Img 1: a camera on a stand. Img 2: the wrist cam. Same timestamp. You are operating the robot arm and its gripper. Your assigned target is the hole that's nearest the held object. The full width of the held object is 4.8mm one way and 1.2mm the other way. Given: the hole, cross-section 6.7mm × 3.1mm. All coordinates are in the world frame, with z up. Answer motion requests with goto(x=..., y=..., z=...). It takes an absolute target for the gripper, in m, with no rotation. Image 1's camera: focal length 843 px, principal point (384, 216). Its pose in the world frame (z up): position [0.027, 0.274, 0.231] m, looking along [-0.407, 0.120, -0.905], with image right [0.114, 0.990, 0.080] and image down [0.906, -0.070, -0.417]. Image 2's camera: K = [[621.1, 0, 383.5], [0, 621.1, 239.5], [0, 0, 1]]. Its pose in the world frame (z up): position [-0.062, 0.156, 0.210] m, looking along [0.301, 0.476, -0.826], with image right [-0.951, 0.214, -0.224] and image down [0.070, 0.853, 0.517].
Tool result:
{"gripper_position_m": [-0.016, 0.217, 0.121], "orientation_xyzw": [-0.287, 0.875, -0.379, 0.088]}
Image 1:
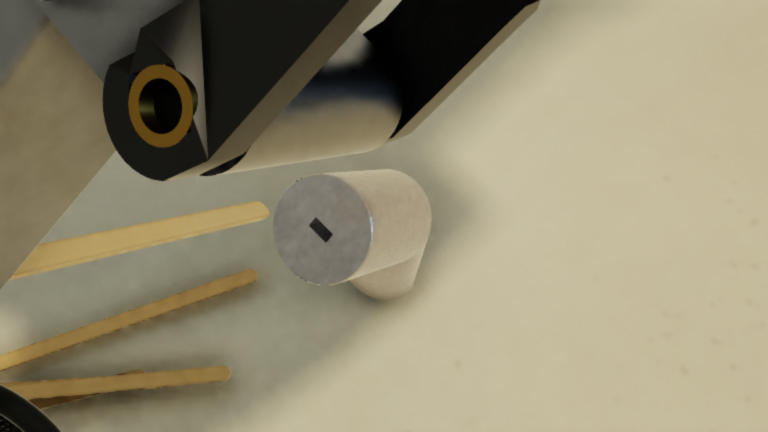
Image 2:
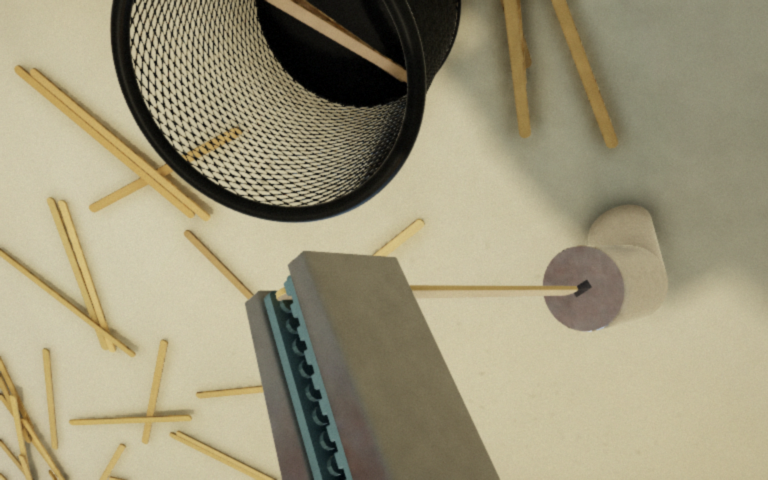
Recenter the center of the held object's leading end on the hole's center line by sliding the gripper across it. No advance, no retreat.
goto(x=-0.009, y=0.219, z=0.119)
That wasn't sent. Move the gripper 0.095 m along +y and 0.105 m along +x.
goto(x=0.089, y=0.312, z=0.121)
